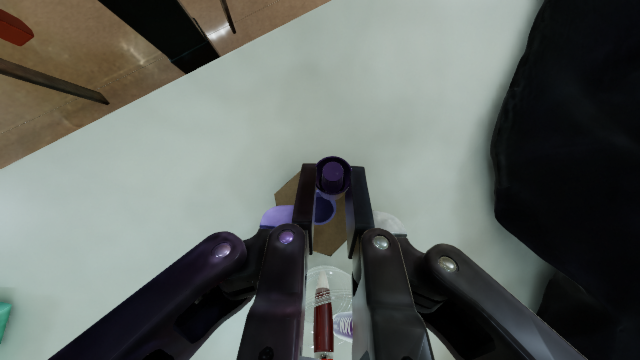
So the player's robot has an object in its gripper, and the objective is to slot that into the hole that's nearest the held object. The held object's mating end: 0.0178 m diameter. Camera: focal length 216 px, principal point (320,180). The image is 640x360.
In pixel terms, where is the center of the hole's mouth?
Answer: (318,207)
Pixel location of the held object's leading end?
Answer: (331,186)
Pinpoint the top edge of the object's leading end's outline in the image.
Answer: (331,173)
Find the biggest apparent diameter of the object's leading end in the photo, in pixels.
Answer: 28
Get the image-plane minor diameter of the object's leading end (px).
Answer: 27
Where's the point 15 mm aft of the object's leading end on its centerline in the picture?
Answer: (332,179)
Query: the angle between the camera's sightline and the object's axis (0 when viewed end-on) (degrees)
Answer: 14
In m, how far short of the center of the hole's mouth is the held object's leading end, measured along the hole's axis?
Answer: Can't tell exactly when looking along the axis: about 0.007 to 0.022 m. A side view would help.
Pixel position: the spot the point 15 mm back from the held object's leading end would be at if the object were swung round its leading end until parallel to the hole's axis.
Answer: (332,179)
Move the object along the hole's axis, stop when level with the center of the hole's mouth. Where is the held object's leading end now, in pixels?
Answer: (331,192)
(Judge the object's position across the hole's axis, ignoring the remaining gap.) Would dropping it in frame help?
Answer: Yes
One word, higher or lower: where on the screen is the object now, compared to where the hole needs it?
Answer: higher
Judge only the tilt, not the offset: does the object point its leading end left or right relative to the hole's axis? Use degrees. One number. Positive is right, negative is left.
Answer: 0
